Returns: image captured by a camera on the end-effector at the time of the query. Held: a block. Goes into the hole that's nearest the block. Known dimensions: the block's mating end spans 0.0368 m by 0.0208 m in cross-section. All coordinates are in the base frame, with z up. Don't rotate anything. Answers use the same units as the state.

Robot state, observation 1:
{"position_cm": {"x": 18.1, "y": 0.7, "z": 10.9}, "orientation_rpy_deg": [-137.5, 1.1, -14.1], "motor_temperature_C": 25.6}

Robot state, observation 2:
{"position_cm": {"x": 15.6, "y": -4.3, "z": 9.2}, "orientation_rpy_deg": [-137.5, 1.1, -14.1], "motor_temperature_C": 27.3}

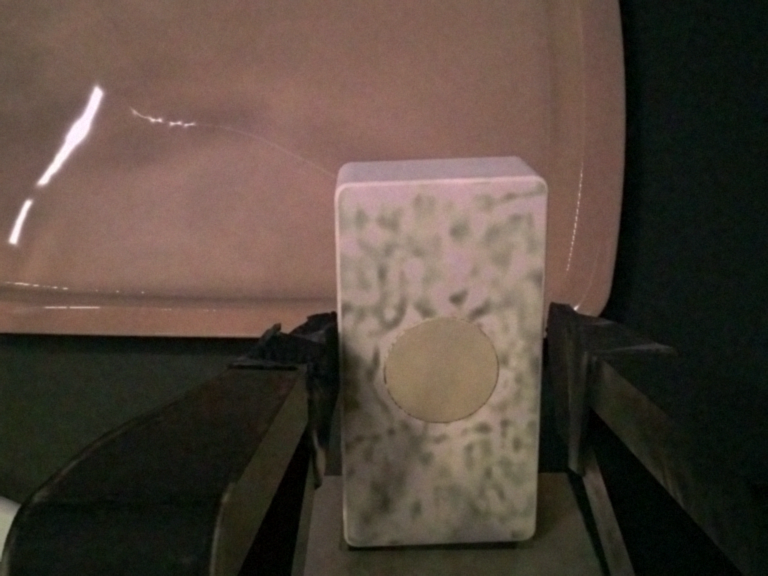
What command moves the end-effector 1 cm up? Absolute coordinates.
{"x": 15.6, "y": -4.3, "z": 10.2}
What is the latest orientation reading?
[-137.5, 1.1, -14.1]
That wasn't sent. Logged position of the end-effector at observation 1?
{"x": 18.1, "y": 0.7, "z": 10.9}
